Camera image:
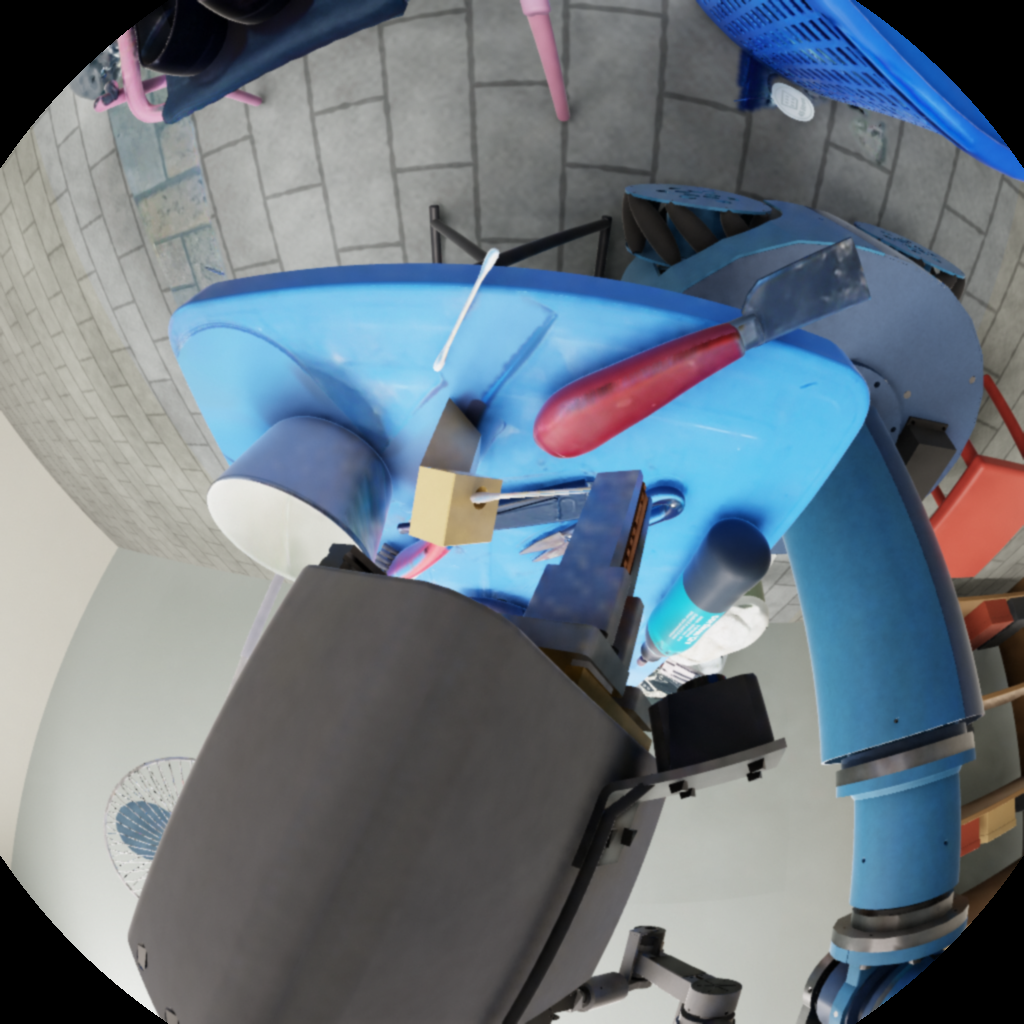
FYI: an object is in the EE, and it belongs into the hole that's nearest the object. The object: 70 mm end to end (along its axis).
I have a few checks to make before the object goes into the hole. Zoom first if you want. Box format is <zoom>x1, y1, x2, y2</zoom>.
<zoom>450, 460, 550, 560</zoom>
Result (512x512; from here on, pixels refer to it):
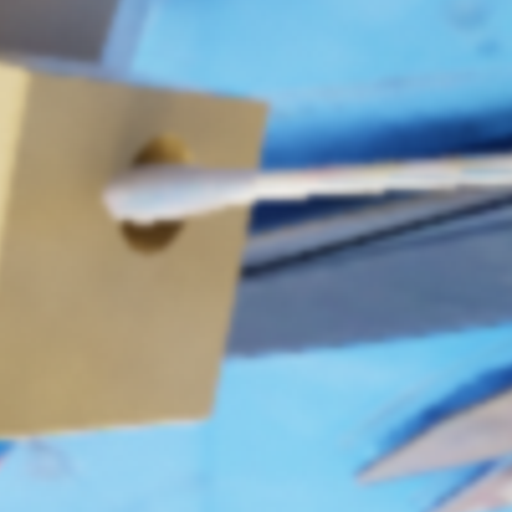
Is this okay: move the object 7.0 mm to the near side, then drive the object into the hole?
Not yet. That move goes the wrong way. Tilt the object's rear end 15° toward the bottom of the picture and 3° to the far side, pivoting on its leading end. Move the object 7.0 mm to the far side. Then push it straight in.
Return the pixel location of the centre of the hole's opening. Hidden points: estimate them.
[158, 194]
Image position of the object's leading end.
[110, 196]
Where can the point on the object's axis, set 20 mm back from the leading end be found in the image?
[313, 180]
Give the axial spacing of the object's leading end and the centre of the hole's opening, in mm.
0.3
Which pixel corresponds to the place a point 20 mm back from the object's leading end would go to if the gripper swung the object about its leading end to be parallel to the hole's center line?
[312, 247]
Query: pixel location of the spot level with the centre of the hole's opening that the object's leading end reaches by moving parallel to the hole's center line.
[107, 195]
